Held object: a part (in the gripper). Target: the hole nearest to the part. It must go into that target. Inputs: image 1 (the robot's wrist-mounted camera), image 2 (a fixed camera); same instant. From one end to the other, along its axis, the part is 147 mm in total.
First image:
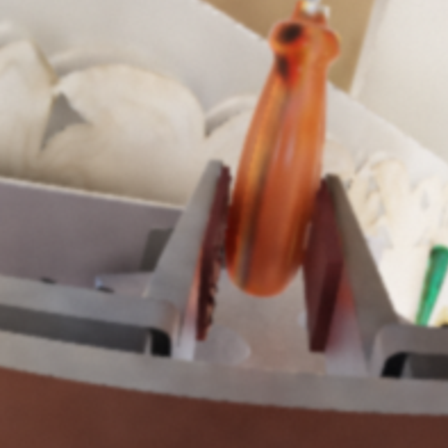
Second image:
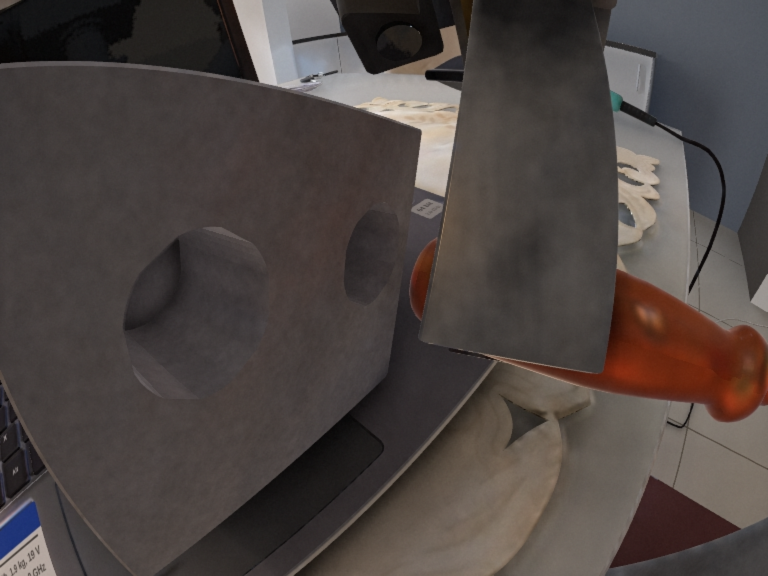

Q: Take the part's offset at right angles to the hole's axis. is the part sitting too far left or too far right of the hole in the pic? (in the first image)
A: too far right

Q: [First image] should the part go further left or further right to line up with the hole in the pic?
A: further left

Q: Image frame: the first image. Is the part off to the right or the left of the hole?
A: It's off to the right.

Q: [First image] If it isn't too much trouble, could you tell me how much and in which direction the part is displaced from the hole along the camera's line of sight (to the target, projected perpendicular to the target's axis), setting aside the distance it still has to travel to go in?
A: 3.8 mm away from the camera

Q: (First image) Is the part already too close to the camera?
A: No

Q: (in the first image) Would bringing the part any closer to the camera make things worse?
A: No
